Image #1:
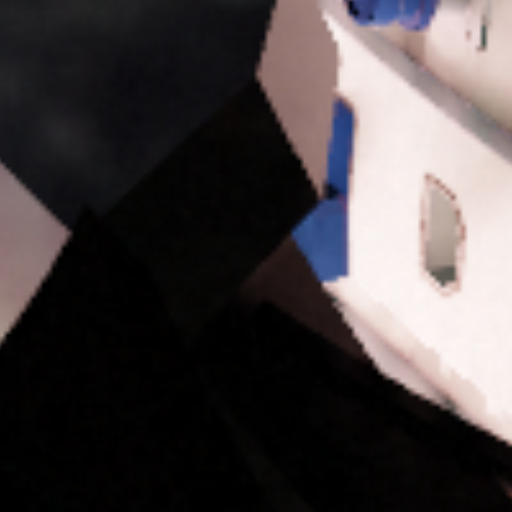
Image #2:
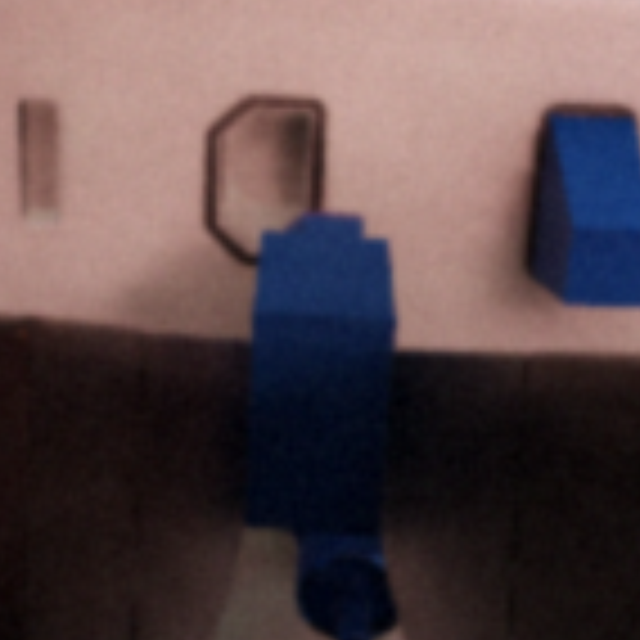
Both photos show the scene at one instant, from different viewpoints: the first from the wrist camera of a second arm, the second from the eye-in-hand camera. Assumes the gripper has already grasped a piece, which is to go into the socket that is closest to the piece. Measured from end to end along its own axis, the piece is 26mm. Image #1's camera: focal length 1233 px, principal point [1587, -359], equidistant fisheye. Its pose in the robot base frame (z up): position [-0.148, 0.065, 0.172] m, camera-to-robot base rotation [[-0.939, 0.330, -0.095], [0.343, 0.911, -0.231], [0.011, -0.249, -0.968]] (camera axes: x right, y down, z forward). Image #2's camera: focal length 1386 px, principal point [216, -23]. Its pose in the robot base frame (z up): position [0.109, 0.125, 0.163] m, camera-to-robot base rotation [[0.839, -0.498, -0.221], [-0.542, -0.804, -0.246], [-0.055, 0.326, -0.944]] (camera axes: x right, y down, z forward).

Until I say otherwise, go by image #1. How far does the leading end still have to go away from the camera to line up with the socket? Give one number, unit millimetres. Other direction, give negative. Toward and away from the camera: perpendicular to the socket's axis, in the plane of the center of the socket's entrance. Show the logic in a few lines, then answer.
Image #1: leading end at [338, 232], socket at [441, 240]
Image #2: leading end at [319, 285], socket at [263, 183]
Let g be the gap along the axis, d the offset away from image #1's camera, and s the offset downward in image #1
s ≈ -3.9 mm
In image #1 it looks 20.1 mm out along the axis: 0.81 g + 0.59 d + 0.01 s = 20.1
In image #2 it looks 6.3 mm across the axis (right is positive): 0.84 d - 0.55 s = 6.3
Solving: g = 21.3 mm, d = 4.9 mm
So: -4.9
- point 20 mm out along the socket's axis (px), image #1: [362, 252]
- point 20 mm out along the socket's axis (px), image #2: [259, 271]
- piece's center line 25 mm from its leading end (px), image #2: [318, 418]
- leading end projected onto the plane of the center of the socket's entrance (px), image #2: [317, 189]
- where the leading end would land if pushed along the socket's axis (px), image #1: [422, 221]

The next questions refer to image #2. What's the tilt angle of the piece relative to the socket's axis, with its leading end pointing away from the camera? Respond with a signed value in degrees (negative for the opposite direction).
5

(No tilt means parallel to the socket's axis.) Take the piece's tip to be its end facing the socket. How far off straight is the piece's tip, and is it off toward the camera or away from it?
5°, away from the camera
